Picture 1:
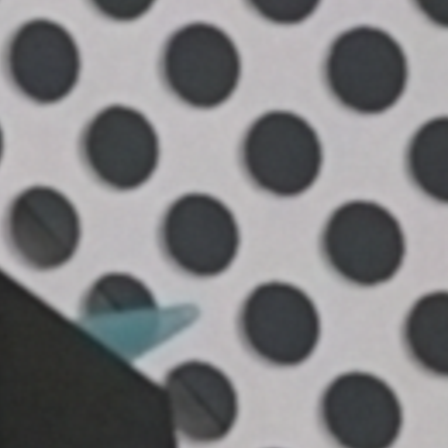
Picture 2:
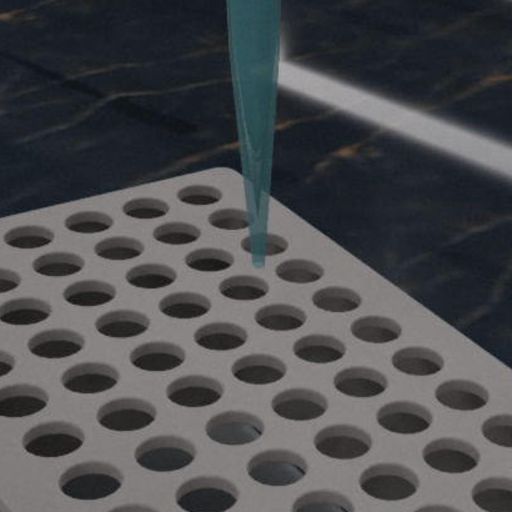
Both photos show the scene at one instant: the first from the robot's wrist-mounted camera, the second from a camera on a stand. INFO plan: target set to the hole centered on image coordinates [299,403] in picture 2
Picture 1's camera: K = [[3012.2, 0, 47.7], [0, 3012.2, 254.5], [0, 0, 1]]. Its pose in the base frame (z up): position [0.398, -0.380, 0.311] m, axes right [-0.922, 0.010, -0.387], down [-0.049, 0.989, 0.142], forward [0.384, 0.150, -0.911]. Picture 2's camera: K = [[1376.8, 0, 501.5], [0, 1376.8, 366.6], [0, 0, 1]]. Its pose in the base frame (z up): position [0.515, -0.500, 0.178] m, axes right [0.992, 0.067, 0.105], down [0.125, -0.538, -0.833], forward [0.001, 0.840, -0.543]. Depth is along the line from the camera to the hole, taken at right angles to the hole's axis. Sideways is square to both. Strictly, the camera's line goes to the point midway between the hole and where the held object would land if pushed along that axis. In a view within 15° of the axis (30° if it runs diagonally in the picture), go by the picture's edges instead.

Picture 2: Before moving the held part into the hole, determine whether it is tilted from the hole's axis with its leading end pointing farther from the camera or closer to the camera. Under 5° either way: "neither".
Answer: neither
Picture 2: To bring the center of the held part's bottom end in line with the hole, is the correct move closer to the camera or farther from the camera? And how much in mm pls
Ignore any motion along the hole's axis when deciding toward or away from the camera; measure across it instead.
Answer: 4.5 mm closer
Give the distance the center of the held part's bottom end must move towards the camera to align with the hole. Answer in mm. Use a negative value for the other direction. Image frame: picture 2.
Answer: 4.5
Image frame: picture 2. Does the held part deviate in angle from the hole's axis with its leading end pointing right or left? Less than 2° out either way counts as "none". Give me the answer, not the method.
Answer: none
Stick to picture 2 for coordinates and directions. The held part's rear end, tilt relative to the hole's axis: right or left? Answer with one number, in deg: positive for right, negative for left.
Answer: -1
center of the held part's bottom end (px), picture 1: [192, 313]
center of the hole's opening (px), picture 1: [197, 236]
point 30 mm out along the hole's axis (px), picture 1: [66, 288]
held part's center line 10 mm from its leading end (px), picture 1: [149, 328]
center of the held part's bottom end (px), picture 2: [258, 265]
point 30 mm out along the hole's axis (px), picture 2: [305, 213]
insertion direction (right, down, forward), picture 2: [-0.11, 0.83, 0.54]
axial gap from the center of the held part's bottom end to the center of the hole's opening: 19.7 mm
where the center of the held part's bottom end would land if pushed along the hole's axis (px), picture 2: [257, 385]
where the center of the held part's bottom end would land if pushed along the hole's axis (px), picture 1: [270, 276]
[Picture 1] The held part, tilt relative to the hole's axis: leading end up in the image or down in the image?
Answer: down
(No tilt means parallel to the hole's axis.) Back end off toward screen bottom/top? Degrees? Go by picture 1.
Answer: Toward screen top, 2°
